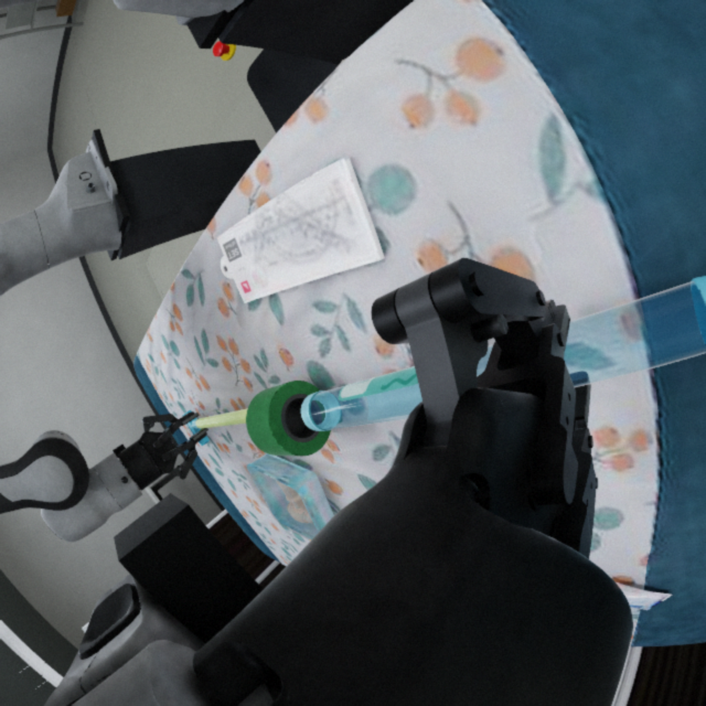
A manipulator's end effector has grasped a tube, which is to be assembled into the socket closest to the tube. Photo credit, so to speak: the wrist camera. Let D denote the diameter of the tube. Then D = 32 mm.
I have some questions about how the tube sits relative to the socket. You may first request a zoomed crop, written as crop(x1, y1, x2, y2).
crop(230, 310, 450, 530)
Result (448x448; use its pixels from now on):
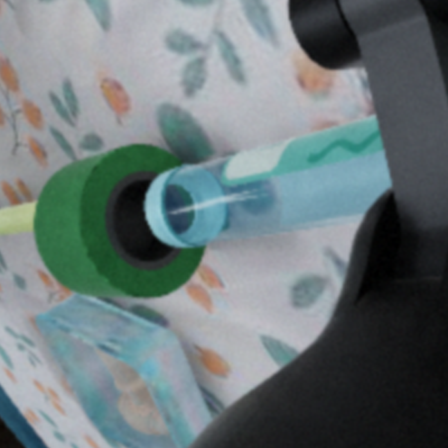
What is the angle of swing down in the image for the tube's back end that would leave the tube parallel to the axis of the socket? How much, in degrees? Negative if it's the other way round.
1
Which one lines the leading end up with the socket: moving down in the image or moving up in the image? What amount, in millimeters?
3 mm down
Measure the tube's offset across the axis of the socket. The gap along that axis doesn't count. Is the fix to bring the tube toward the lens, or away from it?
Away from the lens, 5 mm.
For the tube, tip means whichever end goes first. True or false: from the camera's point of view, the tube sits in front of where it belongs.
True
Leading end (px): (175, 209)
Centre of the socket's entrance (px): (148, 220)
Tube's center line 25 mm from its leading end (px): (213, 201)
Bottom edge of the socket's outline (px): (154, 261)
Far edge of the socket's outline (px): (180, 215)
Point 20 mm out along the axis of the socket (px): (174, 216)
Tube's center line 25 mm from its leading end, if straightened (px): (214, 202)
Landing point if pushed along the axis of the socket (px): (137, 215)
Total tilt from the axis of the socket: 1°
